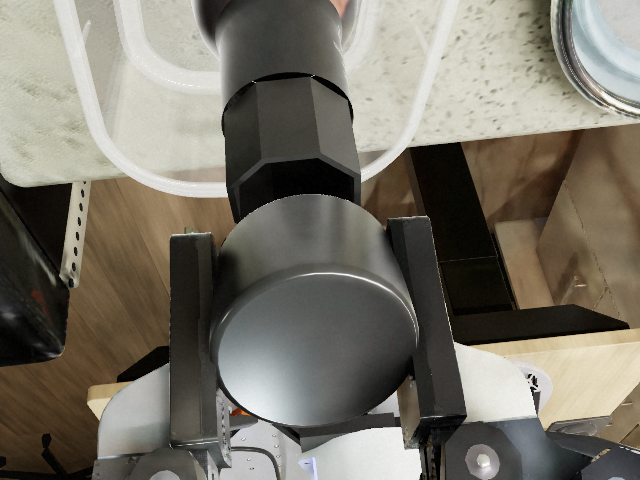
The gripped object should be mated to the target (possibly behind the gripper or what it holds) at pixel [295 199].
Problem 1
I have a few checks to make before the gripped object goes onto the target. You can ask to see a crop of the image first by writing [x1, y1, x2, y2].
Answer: [170, 80, 530, 440]
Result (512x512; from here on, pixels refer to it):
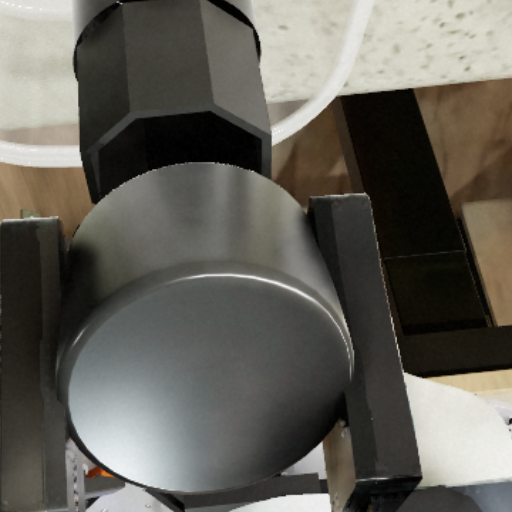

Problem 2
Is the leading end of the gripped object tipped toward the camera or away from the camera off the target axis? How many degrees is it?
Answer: Away, 24.6 degrees

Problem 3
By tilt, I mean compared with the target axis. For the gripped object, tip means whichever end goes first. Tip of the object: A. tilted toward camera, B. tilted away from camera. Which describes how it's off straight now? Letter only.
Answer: B
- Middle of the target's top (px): (178, 170)
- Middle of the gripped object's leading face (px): (192, 273)
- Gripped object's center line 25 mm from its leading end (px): (208, 396)
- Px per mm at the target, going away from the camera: 4.3
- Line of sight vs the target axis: 51.7 degrees
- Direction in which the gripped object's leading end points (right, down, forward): [-0.09, -0.51, 0.86]
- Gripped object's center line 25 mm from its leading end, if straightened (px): (212, 450)
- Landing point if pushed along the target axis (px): (181, 169)
